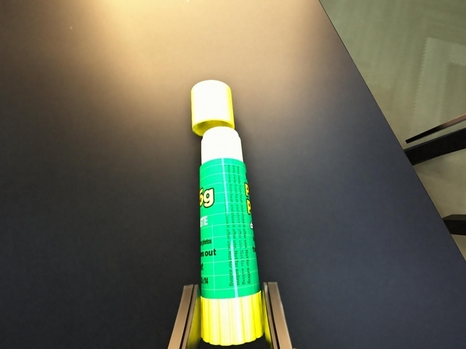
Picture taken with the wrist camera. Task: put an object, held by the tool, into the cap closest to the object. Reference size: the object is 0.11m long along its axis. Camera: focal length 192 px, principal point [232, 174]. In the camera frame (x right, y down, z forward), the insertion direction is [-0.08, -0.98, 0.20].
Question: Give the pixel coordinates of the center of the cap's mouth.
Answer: [213, 129]
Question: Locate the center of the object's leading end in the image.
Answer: [220, 137]
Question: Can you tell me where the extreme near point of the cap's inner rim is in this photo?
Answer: [212, 120]
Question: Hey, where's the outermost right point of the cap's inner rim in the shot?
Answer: [232, 128]
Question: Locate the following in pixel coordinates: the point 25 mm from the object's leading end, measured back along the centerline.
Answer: [222, 169]
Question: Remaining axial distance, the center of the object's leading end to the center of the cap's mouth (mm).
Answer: 7.5 mm
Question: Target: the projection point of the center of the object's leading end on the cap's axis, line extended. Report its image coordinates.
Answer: [214, 139]
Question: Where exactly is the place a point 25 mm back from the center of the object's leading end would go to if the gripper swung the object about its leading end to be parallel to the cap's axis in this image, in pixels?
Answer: [223, 171]
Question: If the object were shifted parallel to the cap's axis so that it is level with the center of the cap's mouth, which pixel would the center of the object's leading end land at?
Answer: [220, 127]
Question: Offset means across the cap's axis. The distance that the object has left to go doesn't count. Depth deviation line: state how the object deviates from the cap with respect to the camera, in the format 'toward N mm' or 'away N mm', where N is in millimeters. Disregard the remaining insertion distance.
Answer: toward 3.3 mm
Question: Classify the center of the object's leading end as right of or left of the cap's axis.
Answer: right
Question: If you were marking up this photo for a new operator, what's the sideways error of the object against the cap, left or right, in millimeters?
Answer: Right, 4.6 mm
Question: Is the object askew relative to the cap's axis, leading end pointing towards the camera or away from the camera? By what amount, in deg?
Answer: 12° away
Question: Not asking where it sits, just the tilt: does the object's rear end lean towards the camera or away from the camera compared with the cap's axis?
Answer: towards
